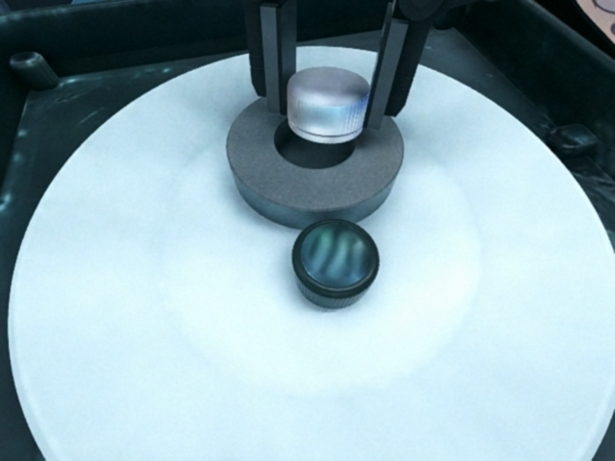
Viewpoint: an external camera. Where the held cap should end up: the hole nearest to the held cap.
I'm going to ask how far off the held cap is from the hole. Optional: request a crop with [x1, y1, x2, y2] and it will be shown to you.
[220, 30, 430, 240]
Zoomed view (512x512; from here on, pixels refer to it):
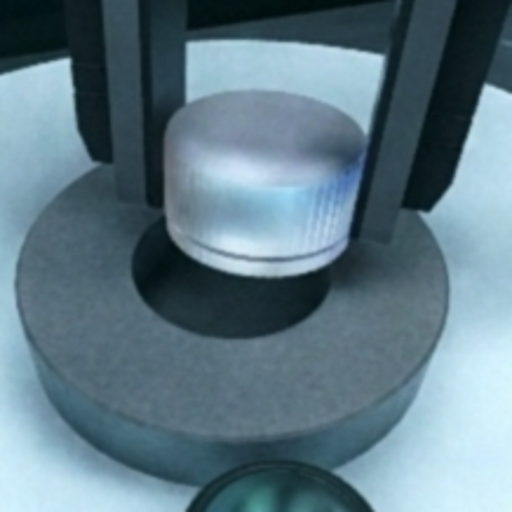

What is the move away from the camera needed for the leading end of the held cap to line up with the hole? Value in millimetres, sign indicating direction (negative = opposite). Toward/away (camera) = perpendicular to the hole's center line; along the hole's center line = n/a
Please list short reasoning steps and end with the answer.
Leading end at [257, 226], hole at [232, 263]
Gap along the axis ≈ 3.0 mm
Pushed straight in, it lands at [256, 239]
Its miss has a component of 24.8 px away from the camera
Scale that way ≈ 3.86 px/mm
Offset = 24.8 / 3.86 = 6.4 mm
So: -6.4

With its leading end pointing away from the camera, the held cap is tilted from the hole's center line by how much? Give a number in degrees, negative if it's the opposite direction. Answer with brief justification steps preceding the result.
If it were straight, the held cap would be seen about 51° from end-on
It's seen about 61° from end-on
Its top leans 61 - 51 = 10° away from the camera, so its leading end points towards the camera
So: -10

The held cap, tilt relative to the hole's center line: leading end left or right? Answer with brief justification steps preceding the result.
Leading end at [257, 226]
10 mm back along its center line: [263, 171]
If it were straight, that would be at [261, 176]
The difference has a component of 1.6 px right
At about 6.03 px/mm, that's 1.6 / 6.03 = 0.3 mm
Its top leans asin(0.3 / 10) = 2° that way, so its leading end points left
So: left

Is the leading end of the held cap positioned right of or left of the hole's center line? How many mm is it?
4.0 mm right

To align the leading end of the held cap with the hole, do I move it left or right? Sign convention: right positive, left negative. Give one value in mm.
-4.0
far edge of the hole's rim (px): [237, 197]
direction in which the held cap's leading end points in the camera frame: [-0.05, 0.65, 0.76]
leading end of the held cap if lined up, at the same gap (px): [233, 249]
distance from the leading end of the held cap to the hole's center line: 7.6 mm
